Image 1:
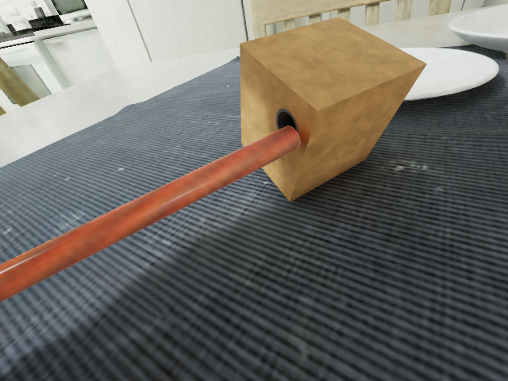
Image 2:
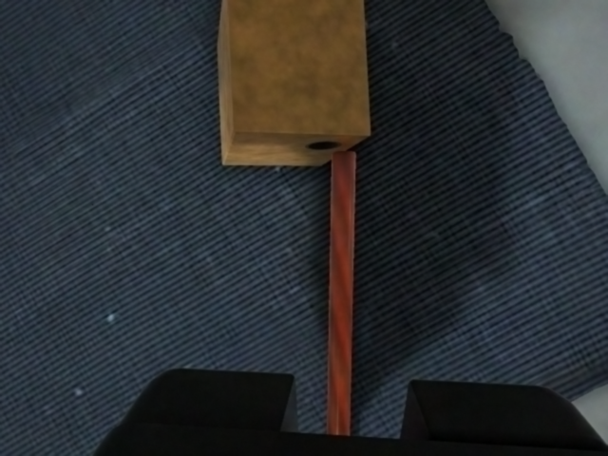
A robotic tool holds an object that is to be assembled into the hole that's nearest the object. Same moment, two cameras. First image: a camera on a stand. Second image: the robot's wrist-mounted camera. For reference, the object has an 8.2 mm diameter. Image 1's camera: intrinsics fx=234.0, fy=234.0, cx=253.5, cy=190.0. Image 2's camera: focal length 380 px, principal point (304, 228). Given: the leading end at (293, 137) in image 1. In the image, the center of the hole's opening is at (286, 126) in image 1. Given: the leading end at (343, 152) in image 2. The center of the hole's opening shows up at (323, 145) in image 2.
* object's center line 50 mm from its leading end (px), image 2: (341, 294)
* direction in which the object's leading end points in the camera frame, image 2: [0.01, -1.00, -0.06]

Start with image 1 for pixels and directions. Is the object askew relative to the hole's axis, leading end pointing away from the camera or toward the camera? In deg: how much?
toward, 6°

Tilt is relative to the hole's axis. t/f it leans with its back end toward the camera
false

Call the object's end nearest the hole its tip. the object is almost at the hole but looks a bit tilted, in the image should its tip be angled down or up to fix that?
its tip should be angled down.

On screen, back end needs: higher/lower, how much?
Higher, 2°
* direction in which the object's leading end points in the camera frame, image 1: [0.86, -0.46, 0.22]

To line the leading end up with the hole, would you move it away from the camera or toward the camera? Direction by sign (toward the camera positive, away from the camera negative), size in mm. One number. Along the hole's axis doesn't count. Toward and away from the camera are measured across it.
-5.6

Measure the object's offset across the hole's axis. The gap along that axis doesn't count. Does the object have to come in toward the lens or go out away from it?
out
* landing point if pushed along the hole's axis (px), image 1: (299, 134)
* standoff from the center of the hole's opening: 2.7 mm
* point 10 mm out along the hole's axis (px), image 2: (324, 174)
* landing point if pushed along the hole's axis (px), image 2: (343, 144)
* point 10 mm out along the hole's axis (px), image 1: (262, 137)
